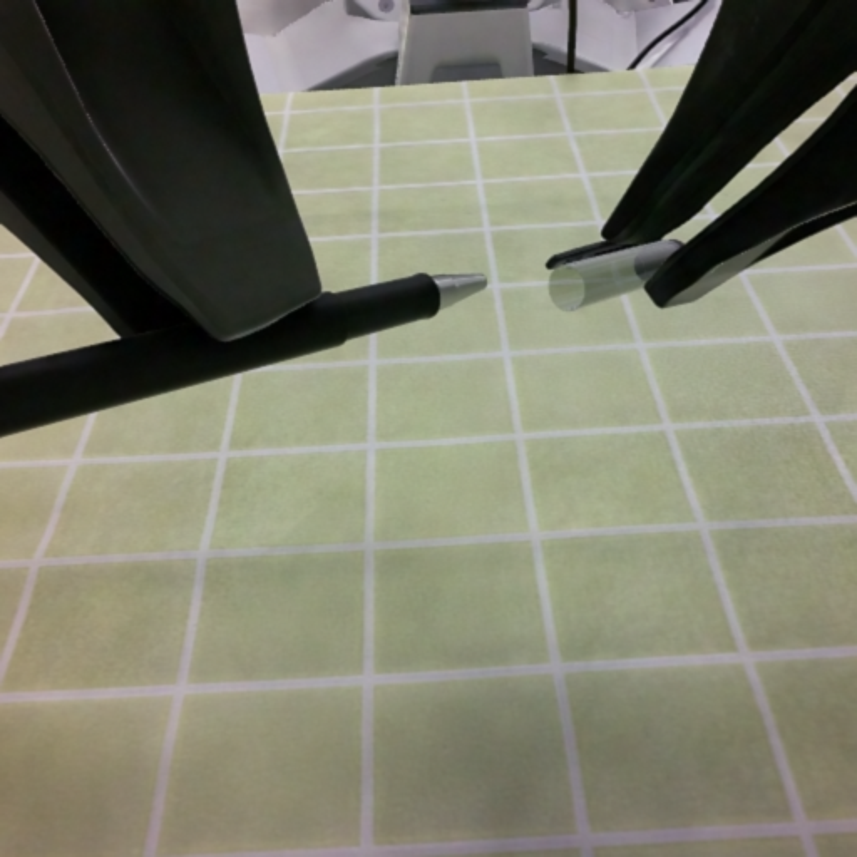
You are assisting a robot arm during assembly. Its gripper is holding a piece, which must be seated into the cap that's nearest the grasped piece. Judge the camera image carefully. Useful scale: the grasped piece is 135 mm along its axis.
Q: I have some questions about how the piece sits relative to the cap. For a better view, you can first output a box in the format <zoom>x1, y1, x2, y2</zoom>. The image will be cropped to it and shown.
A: <zoom>360, 170, 640, 450</zoom>
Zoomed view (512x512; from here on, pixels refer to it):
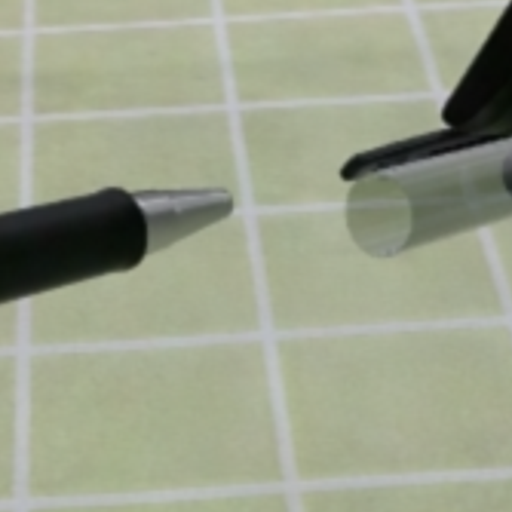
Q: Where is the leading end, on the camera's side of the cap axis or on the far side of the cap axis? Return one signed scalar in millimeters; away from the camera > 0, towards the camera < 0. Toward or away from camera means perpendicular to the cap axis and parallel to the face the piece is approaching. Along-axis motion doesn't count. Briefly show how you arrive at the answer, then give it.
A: Leading end at (224, 202), cap at (378, 215)
Gap along the axis ≈ 18.8 mm
Pushed straight in, it lands at (334, 175)
Its miss has a component of 33.9 px away from the camera
Scale that way ≈ 6.9 px/mm
Offset = 33.9 / 6.9 = 4.9 mm
So: +4.9
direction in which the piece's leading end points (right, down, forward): [0.73, -0.29, 0.62]
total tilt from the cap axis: 1°
